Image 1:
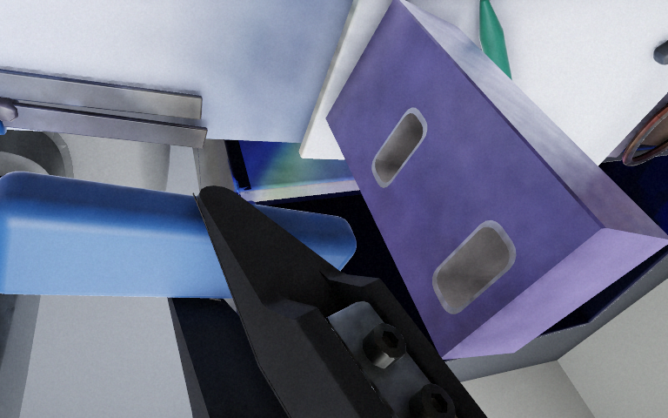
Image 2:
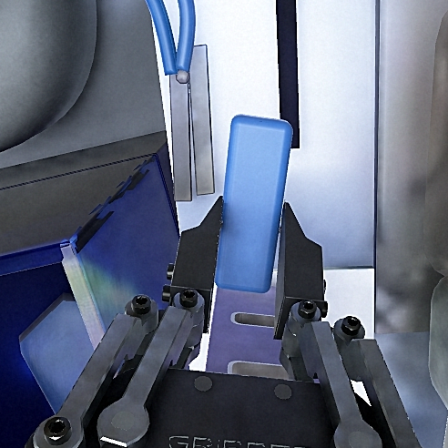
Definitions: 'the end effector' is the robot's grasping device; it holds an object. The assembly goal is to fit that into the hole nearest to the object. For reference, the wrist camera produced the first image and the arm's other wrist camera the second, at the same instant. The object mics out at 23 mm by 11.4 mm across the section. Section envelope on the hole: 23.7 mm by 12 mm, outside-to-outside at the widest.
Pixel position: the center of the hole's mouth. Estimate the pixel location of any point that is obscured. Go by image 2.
[260, 371]

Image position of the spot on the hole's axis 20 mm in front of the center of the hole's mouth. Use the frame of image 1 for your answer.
[412, 264]

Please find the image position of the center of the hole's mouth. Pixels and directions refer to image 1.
[470, 268]

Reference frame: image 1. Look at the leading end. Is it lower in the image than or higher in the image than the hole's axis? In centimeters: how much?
0.00 cm

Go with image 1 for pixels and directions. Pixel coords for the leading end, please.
[335, 259]

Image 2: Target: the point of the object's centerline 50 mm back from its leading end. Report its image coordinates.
[257, 166]

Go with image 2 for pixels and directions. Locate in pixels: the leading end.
[242, 289]

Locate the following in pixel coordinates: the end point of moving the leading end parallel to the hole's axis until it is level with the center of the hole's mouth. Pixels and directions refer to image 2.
[233, 357]

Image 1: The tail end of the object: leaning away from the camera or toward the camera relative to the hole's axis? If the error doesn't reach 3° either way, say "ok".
ok

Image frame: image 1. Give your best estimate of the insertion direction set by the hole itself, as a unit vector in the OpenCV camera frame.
[0.83, 0.12, 0.54]

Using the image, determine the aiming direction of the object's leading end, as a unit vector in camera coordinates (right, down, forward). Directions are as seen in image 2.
[-0.13, 0.94, 0.33]

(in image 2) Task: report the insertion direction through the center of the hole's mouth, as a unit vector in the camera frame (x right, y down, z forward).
[-0.12, 0.93, 0.34]

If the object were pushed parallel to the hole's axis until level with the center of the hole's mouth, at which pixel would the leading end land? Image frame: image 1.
[428, 265]

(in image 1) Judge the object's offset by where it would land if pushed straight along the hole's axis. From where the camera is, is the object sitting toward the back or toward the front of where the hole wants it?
back

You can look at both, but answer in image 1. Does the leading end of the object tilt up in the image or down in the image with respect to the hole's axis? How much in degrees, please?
down, 1°
